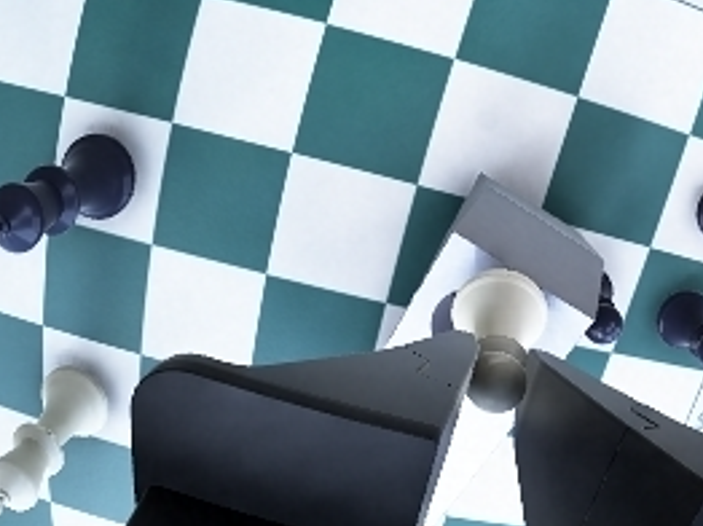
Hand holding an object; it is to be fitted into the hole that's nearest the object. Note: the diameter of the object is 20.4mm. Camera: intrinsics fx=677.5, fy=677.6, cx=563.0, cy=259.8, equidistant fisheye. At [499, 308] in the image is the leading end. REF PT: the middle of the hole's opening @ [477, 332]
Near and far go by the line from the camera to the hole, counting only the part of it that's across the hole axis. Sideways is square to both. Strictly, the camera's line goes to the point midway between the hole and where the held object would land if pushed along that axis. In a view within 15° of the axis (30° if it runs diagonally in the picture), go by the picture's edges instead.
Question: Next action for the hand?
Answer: Swing the object's tail end 11° to the left, pivoting on its leading end. Shift the object 2.1 mm to the left and 9.8 mm away from the viewer. Then push it straight in.
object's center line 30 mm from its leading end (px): [495, 394]
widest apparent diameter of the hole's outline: 98 px
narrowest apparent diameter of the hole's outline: 84 px
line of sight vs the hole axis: 31°
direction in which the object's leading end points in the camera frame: [-0.05, -0.46, 0.89]
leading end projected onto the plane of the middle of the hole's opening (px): [502, 302]
